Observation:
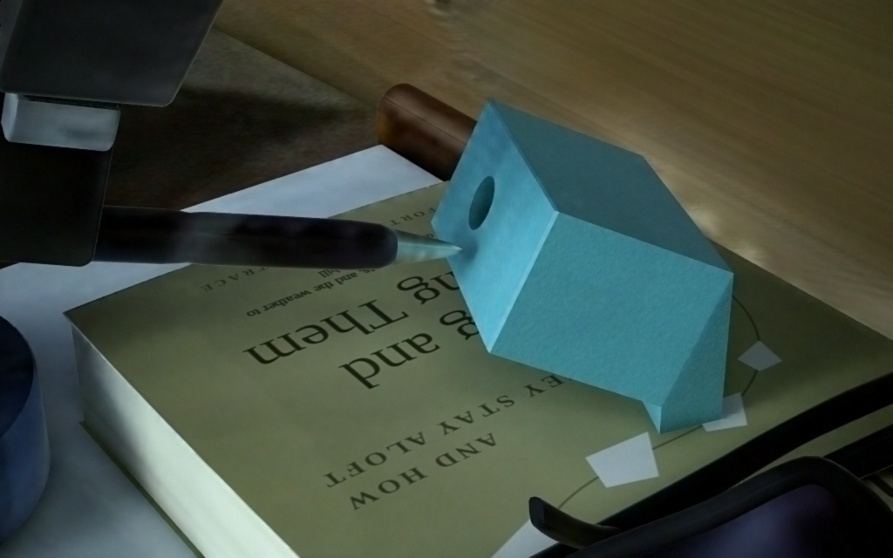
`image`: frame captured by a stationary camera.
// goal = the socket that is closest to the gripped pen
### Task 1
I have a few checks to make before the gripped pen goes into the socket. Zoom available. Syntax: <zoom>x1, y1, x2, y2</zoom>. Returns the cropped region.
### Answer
<zoom>300, 130, 570, 400</zoom>
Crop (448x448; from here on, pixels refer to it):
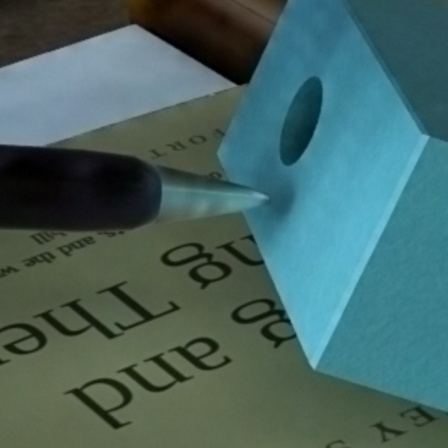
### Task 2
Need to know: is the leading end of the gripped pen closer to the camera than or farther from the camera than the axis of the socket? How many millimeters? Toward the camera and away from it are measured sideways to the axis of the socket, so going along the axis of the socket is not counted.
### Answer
7 mm closer
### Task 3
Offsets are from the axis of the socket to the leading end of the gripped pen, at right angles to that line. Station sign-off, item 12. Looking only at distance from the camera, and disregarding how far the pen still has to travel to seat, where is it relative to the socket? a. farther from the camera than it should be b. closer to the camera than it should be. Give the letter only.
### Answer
b
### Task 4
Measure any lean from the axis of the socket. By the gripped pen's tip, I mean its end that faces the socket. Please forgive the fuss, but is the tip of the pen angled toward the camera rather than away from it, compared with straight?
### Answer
No
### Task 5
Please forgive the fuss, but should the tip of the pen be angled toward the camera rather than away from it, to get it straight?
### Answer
Yes
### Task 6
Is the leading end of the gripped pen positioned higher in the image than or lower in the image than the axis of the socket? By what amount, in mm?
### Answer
10 mm lower
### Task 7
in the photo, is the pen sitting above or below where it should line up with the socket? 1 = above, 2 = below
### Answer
2
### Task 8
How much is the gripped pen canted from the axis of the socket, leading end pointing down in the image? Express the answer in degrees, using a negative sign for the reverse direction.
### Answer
-15
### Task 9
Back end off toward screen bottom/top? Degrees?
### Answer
Toward screen bottom, 15°
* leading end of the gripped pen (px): (270, 199)
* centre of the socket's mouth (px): (300, 121)
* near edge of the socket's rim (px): (316, 125)
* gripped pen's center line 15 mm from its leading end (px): (151, 194)
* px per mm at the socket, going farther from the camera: 2.8
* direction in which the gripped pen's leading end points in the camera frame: [0.93, 0.04, 0.35]
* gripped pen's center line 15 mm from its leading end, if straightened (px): (156, 161)
